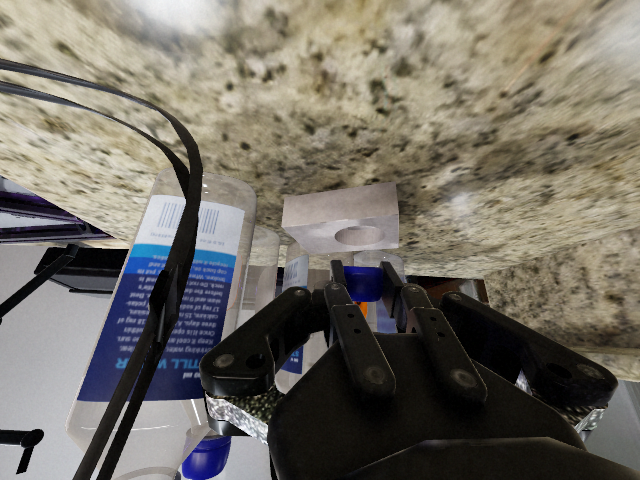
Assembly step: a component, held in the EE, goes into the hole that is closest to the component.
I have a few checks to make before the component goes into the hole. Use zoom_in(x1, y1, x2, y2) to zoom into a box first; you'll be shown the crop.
zoom_in(300, 210, 420, 330)
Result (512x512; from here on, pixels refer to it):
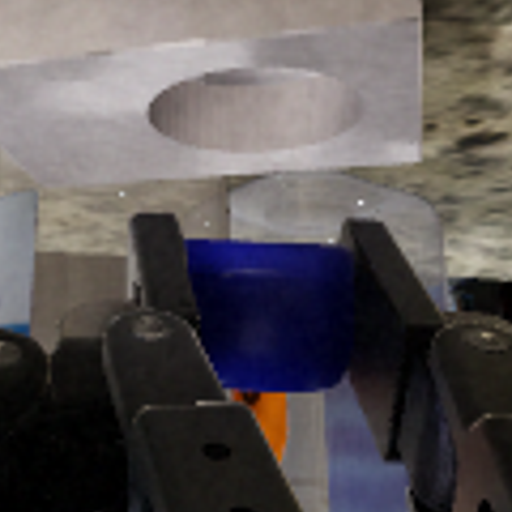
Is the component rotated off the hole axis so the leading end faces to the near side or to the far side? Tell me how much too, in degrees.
16° to the near side
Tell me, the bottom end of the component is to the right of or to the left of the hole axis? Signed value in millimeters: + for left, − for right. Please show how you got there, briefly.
Leading end at [258, 241], hole at [254, 114]
Gap along the axis ≈ 21.8 mm
Pushed straight in, it lands at [254, 118]
Its miss has a component of 0.5 px right
Scale that way ≈ 5.94 px/mm
Offset = 0.5 / 5.94 = 0.1 mm
Final answer: -0.1
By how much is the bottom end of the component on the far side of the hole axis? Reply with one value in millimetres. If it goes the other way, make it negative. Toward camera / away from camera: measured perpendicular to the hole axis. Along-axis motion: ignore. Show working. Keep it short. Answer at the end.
Leading end at [258, 241], hole at [254, 114]
Gap along the axis ≈ 21.8 mm
Pushed straight in, it lands at [254, 118]
Its miss has a component of 4.3 px to the far side
Scale that way ≈ 2.3 px/mm
Offset = 4.3 / 2.3 = 1.9 mm
Final answer: 1.9
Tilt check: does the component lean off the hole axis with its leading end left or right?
Right
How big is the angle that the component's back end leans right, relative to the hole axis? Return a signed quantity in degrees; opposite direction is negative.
-3
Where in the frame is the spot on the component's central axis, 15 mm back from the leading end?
[256, 334]
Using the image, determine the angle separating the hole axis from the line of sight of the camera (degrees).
67
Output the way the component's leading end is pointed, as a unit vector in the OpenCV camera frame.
[0.04, -0.99, 0.10]
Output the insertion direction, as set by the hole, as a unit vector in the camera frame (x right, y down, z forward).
[0.04, -0.92, 0.38]
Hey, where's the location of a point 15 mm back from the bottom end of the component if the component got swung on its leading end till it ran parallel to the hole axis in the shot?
[261, 333]
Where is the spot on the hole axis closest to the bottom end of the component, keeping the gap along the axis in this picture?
[257, 237]
